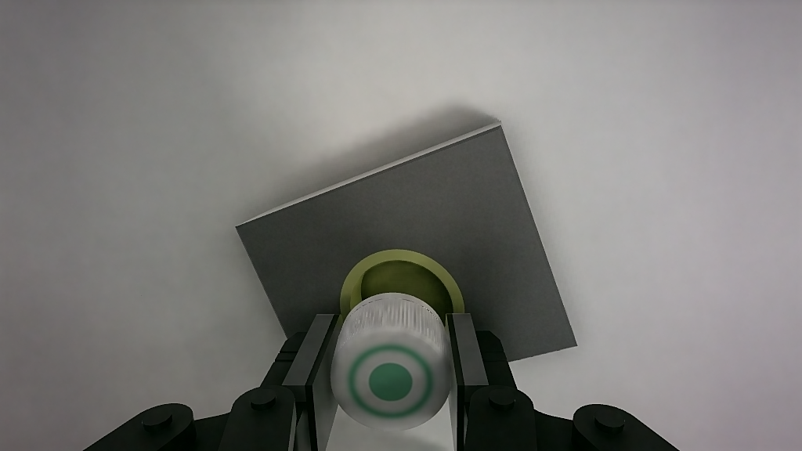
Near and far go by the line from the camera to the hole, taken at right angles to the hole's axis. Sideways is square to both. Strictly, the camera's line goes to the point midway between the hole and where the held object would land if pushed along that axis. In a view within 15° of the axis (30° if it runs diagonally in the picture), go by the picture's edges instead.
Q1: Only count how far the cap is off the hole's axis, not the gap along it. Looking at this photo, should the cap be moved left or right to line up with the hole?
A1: It should be moved left.
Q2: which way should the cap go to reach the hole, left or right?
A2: left
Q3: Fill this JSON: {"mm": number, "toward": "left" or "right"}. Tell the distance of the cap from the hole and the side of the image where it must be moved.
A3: {"mm": 2, "toward": "left"}
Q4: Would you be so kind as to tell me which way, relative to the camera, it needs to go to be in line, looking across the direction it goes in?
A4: Toward the camera
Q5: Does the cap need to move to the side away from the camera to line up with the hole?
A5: No
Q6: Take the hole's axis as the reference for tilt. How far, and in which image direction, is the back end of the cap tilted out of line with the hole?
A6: 10° to the right
